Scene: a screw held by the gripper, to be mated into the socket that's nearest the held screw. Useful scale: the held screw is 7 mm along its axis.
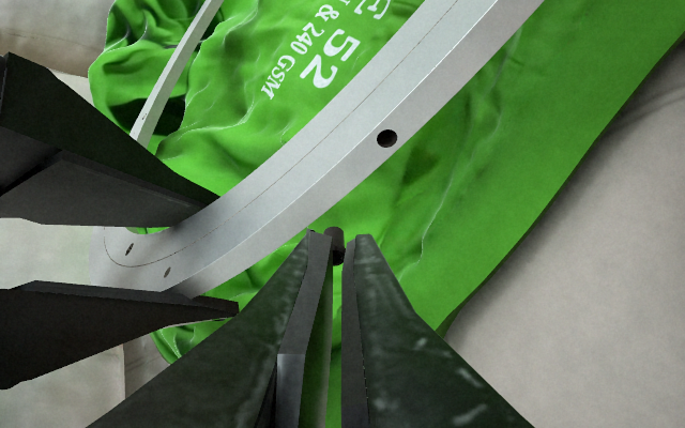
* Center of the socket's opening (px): (387, 138)
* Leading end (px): (333, 234)
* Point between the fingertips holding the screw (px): (335, 229)
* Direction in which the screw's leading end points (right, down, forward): [-0.03, -0.62, 0.78]
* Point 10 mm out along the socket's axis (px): (394, 164)
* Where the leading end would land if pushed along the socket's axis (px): (327, 185)
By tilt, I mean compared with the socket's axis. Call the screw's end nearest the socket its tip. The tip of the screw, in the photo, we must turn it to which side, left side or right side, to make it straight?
left
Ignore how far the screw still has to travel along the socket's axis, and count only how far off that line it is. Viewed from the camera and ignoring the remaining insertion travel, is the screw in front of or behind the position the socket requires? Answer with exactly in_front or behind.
behind
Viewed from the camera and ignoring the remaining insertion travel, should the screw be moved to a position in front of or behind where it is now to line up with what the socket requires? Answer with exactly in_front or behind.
in_front
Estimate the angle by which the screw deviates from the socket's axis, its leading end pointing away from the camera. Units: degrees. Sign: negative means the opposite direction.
1
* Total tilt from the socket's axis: 3°
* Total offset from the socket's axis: 0.0171 m
